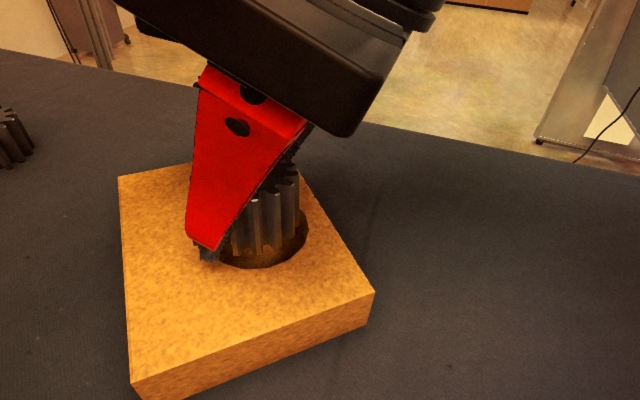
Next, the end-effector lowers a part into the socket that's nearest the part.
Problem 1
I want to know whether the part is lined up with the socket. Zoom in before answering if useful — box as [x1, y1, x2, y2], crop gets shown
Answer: [130, 130, 360, 360]
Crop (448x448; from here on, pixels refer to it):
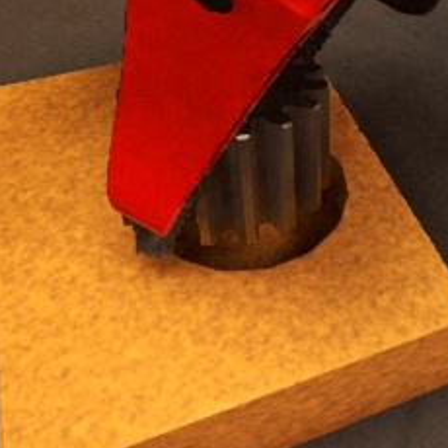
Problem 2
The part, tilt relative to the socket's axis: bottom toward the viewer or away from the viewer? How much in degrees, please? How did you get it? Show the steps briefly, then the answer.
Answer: Bottom at [234, 183]
10 mm back along its center line: [230, 145]
If it were straight, that would be at [230, 150]
The difference has a component of 5.6 px away from the viewer
At about 3.2 px/mm, that's 5.6 / 3.2 = 1.7 mm
Its rear end leans asin(1.7 / 10) = 10° that way, so its bottom points toward the viewer
=> Toward, 10 deg
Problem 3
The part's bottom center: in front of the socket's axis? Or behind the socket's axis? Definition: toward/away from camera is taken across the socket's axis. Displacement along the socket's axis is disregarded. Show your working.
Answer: Bottom at [234, 183], socket at [247, 189]
Gap along the axis ≈ 4.3 mm
Pushed straight in, it lands at [235, 196]
Its miss has a component of 5.5 px toward the viewer
Scale that way ≈ 3.21 px/mm
Offset = 5.5 / 3.21 = 1.7 mm
=> In front
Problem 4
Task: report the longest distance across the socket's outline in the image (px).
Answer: 204 px
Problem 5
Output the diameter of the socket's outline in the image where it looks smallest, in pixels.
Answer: 146 px
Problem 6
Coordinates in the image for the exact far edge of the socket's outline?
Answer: [240, 124]
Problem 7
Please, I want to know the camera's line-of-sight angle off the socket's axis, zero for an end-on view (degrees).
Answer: 44 deg
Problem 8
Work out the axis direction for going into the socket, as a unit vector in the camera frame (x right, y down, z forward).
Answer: [-0.06, 0.74, 0.67]
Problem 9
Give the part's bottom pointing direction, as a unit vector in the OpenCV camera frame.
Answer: [-0.03, 0.85, 0.53]
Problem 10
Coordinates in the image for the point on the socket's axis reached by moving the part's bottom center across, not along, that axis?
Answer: [246, 176]
